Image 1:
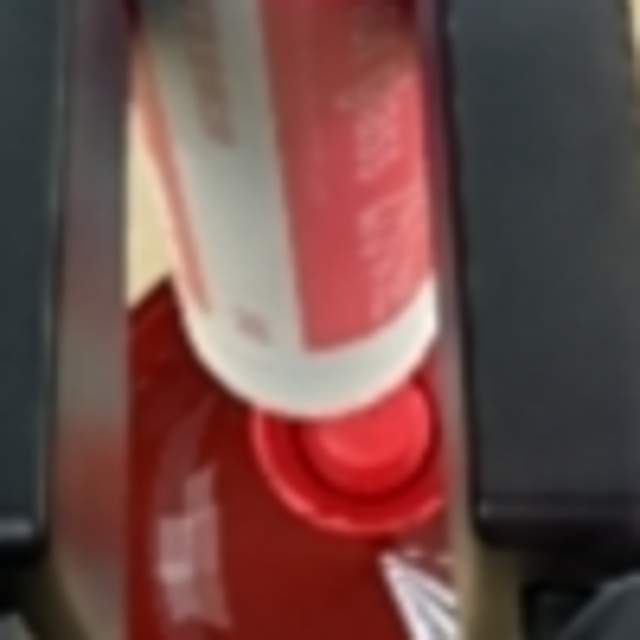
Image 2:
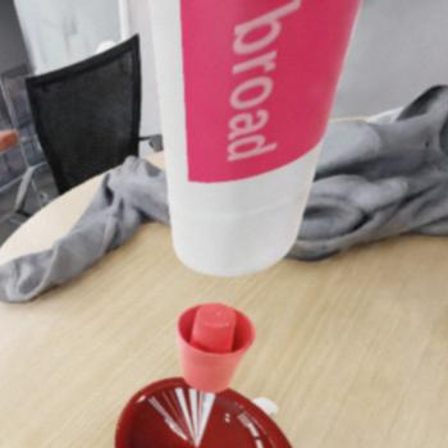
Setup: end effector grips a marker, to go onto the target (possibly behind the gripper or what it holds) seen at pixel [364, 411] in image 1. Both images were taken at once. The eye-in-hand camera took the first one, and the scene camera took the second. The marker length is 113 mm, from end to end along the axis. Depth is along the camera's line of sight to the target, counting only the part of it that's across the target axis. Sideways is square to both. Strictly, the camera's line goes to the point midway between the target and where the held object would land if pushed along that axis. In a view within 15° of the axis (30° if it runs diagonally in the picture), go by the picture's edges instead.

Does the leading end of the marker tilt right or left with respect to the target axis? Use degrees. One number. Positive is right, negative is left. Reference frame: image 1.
0
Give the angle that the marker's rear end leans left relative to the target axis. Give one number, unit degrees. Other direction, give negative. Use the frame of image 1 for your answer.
0
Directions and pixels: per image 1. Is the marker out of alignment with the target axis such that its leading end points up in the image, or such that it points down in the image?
Down
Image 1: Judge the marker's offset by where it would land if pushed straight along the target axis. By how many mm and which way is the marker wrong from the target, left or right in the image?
3.5 mm left
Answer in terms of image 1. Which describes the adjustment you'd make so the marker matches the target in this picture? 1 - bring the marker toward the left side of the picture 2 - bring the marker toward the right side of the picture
2
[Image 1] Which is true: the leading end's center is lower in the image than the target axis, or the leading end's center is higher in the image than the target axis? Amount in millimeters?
6.0 mm higher
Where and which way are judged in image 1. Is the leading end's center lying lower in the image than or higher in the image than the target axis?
Higher
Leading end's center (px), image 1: [312, 292]
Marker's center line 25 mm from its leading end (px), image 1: [299, 178]
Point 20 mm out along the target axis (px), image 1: [363, 388]
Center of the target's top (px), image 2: [216, 313]
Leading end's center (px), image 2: [228, 240]
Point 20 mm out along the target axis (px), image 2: [227, 250]
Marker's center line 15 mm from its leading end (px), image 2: [234, 160]
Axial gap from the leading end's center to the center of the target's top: 27.3 mm
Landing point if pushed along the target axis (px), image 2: [212, 334]
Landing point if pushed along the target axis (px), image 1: [320, 337]
